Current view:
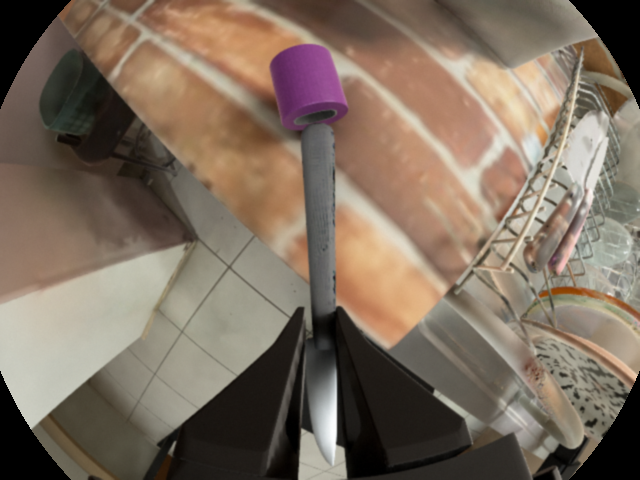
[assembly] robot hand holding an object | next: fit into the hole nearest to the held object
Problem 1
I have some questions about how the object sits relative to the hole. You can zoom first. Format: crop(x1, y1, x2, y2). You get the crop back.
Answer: crop(270, 80, 450, 260)
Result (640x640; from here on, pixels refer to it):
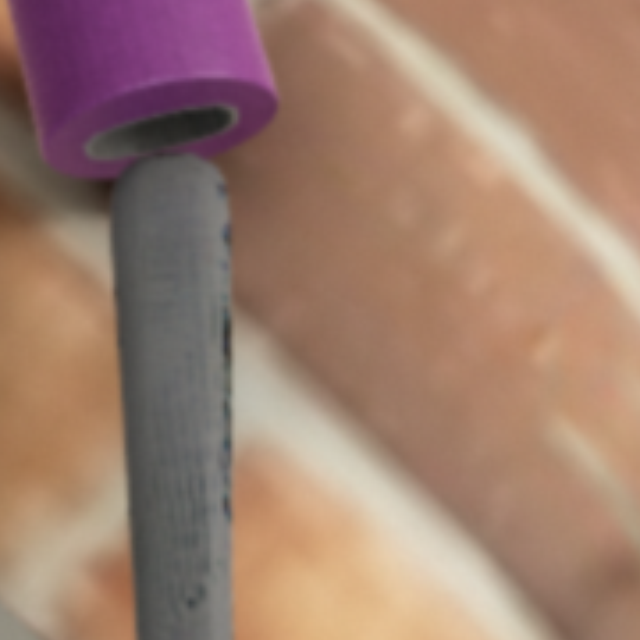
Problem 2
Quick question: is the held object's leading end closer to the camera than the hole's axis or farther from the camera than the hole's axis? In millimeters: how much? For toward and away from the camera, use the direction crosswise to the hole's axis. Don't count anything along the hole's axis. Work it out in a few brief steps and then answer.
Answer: Leading end at (168, 159), hole at (161, 132)
Gap along the axis ≈ 4.1 mm
Pushed straight in, it lands at (160, 132)
Its miss has a component of 1.1 px closer to the camera
Scale that way ≈ 2.73 px/mm
Offset = 1.1 / 2.73 = 0.4 mm
So: closer, 0.4 mm
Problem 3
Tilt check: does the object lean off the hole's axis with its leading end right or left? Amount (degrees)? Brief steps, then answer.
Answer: Leading end at (168, 159)
50 mm back along its center line: (181, 544)
If it were straight, that would be at (259, 532)
The difference has a component of 76.4 px left
At about 8.14 px/mm, that's 76.4 / 8.14 = 9.4 mm
Its back end leans asin(9.4 / 50) = 11° that way, so its leading end points right
So: right, 11°
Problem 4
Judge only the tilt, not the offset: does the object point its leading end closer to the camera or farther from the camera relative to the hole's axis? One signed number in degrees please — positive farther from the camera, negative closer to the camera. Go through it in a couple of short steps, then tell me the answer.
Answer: If it were straight, the object would be seen about 70° from end-on
It's seen about 62° from end-on
Its back end leans 70 - 62 = 8° closer to the camera, so its leading end points farther from the camera
So: +8
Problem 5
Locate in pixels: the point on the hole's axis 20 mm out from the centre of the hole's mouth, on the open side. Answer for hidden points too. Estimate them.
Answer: (198, 272)
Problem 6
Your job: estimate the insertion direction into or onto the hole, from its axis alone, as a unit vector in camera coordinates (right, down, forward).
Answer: [-0.23, -0.96, -0.12]
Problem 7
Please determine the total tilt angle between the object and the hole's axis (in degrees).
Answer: 14°
